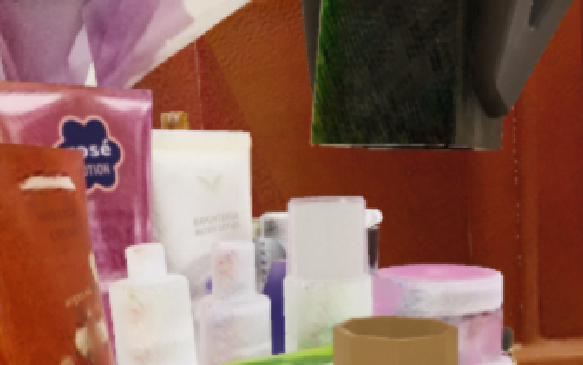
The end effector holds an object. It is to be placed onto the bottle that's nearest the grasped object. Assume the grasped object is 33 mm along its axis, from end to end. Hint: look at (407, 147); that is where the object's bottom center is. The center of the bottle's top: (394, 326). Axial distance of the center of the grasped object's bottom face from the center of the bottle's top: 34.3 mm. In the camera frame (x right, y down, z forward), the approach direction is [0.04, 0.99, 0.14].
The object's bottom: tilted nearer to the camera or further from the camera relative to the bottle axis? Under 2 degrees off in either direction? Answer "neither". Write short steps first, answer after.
Bottom at (407, 147)
20 mm back along its center line: (415, 40)
If it were straight, that would be at (408, 41)
The difference has a component of 0.2 px nearer to the camera
At about 0.95 px/mm, that's 0.2 / 0.95 = 0.2 mm
Its top leans asin(0.2 / 20) = 1° that way, so its bottom points further from the camera
So: neither

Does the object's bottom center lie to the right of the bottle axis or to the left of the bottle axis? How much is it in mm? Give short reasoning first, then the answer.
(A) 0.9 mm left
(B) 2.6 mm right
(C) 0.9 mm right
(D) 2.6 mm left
Bottom at (407, 147), bottle at (394, 326)
Gap along the axis ≈ 34.3 mm
Pushed straight on, it lands at (407, 320)
Its miss has a component of 13.4 px to the right
Scale that way ≈ 5.24 px/mm
Offset = 13.4 / 5.24 = 2.6 mm
So: B

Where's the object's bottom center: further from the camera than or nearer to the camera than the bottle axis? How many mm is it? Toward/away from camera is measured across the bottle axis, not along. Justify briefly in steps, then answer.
Bottom at (407, 147), bottle at (394, 326)
Gap along the axis ≈ 34.3 mm
Pushed straight on, it lands at (407, 320)
Its miss has a component of 7.0 px further from the camera
Scale that way ≈ 1.02 px/mm
Offset = 7.0 / 1.02 = 6.9 mm
So: further, 6.9 mm

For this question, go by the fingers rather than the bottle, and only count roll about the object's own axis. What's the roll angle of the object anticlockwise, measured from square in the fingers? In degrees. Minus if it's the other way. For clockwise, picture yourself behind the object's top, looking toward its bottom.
-2

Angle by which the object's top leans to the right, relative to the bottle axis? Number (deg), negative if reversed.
4

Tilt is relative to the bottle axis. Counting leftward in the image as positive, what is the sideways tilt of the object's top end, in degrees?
-4°

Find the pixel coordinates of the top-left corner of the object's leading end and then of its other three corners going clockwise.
(306, 144), (450, 145), (504, 150), (376, 149)

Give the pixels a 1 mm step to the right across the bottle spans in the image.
5.3
